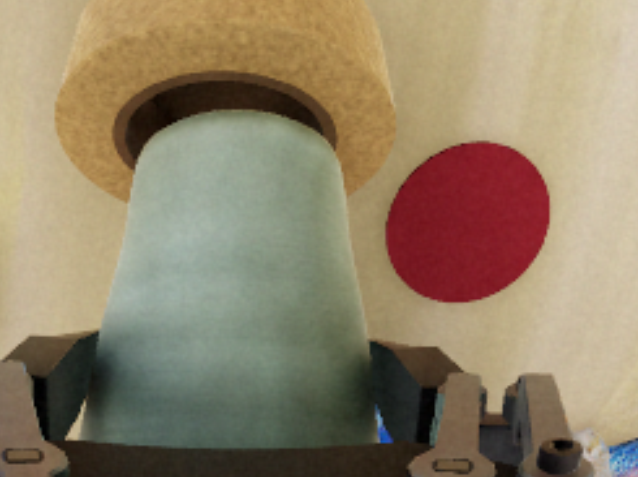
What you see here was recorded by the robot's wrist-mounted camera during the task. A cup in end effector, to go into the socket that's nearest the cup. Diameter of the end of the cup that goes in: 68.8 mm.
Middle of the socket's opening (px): (224, 146)
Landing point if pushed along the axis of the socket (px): (239, 134)
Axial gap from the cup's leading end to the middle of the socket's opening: 12.5 mm
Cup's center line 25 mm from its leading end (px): (236, 232)

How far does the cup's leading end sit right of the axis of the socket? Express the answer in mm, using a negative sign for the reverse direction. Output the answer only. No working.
5.0

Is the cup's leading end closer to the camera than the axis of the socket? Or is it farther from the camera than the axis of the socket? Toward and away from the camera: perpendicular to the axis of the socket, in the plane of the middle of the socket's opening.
Closer

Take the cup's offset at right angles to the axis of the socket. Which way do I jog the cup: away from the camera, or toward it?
away
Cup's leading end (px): (238, 164)

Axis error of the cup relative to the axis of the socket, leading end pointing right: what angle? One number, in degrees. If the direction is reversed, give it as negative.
-0.1

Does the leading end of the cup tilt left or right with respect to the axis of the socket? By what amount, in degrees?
0.1° left
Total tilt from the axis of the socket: 0.6°
